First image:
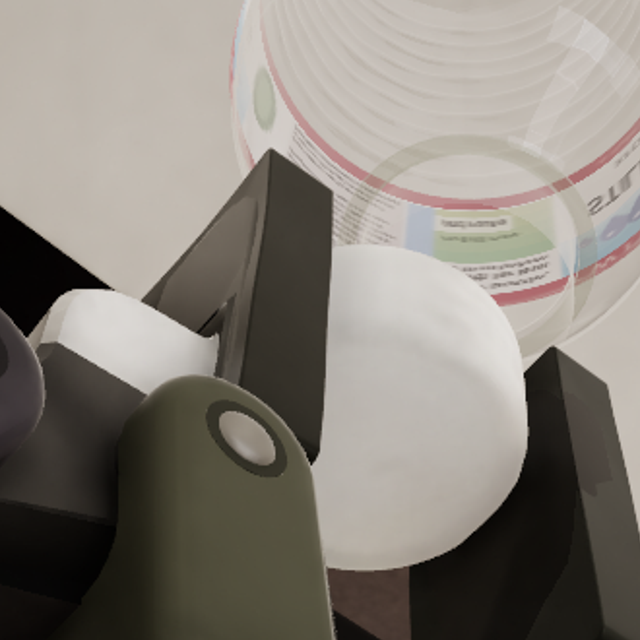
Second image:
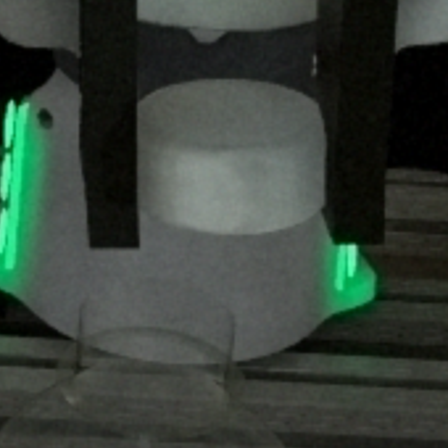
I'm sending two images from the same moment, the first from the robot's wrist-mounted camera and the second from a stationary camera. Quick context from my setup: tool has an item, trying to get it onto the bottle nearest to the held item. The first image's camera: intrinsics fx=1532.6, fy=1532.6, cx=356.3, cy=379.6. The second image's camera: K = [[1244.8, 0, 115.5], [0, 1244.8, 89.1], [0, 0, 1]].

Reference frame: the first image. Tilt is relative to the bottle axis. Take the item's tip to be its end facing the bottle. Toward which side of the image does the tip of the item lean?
Left

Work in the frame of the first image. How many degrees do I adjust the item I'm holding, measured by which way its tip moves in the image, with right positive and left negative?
5.2°

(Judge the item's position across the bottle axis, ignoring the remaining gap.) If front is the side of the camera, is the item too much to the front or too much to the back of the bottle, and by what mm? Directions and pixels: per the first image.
Too much to the front, 1.7 mm.

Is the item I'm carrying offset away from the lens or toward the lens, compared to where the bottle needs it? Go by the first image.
It's offset toward the lens.

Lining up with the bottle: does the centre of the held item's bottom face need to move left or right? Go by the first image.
Right

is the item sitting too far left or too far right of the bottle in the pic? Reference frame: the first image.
too far left

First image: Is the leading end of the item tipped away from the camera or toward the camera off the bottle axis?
Toward
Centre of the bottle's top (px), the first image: x=463, y=303
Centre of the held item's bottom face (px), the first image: x=364, y=379
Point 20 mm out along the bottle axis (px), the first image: x=455, y=409
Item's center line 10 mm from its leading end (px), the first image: x=364, y=445
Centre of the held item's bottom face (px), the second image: x=227, y=188
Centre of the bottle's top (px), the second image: x=157, y=316
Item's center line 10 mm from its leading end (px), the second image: x=228, y=122
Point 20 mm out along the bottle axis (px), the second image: x=170, y=189
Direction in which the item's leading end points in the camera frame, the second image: [0.02, 0.93, 0.37]
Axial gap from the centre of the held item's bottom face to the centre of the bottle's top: 19.4 mm
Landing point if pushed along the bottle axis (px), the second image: x=212, y=308
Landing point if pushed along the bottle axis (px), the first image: x=381, y=278

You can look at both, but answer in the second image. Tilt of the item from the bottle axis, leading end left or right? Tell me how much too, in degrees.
Right, 5.3°

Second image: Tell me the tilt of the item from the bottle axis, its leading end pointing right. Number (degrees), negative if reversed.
5.3
